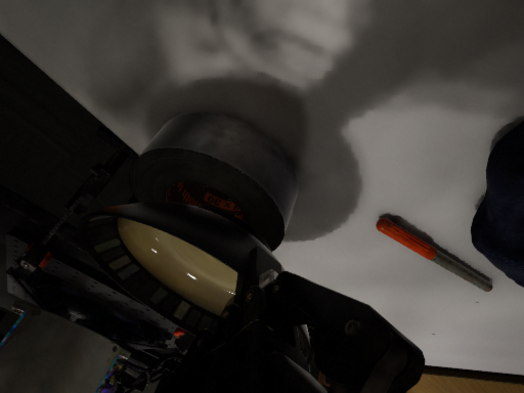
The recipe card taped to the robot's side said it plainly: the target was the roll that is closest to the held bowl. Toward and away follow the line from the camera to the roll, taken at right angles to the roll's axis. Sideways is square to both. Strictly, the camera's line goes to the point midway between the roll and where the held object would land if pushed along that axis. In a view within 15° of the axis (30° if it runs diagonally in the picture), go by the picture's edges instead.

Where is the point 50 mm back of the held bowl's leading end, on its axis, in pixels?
(196, 290)

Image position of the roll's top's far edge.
(192, 245)

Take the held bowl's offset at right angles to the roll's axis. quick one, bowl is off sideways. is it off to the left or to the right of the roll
to the right

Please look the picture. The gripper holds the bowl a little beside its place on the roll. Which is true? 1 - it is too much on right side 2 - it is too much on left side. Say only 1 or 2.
1

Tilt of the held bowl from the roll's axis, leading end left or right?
right

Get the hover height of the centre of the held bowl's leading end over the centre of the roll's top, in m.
0.012 m

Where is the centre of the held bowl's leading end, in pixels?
(225, 242)

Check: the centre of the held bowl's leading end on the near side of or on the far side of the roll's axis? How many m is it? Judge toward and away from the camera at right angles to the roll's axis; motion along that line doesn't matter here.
far side, 0.013 m

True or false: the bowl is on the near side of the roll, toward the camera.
False

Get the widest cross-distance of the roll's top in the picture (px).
169 px

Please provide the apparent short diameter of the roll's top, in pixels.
87 px

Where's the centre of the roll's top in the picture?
(205, 212)

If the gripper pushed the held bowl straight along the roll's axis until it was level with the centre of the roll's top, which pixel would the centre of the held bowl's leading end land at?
(230, 232)

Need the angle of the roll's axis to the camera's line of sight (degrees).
59.2°

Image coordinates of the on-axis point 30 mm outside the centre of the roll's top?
(190, 239)

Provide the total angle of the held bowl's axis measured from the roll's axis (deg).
6.5°
